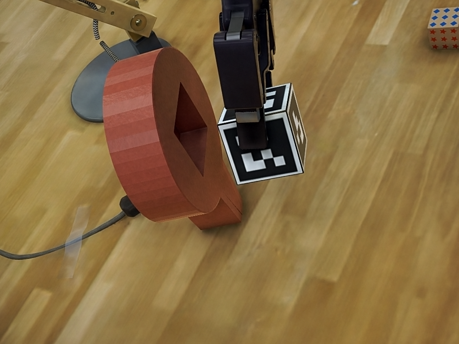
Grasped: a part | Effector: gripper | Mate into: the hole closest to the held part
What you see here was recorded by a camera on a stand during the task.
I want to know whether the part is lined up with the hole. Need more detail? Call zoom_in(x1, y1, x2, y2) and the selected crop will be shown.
zoom_in(110, 30, 330, 250)
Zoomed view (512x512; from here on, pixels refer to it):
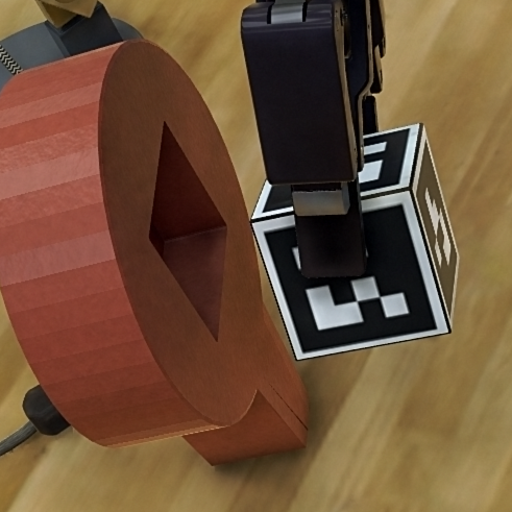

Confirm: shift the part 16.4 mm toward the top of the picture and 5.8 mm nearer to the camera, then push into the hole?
Not yet. Swing the part's rear end 2 deg nearer to the camera, pivoting on its leading end. Roll it 21 deg anticlockwise, as seen from its rear end. Then make that move, and push it straight in.

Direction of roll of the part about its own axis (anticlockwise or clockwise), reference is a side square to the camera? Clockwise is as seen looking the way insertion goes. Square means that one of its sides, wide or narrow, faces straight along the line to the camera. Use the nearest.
Anticlockwise
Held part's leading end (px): (284, 256)
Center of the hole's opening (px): (190, 231)
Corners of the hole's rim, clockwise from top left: (164, 119), (227, 226), (217, 343), (148, 238)
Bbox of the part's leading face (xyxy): [248, 154, 316, 362]
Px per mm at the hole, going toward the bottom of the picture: 2.8
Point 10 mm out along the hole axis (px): (216, 225)
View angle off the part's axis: 75 deg
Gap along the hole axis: 30.4 mm
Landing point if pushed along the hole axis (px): (206, 274)
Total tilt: 3 deg
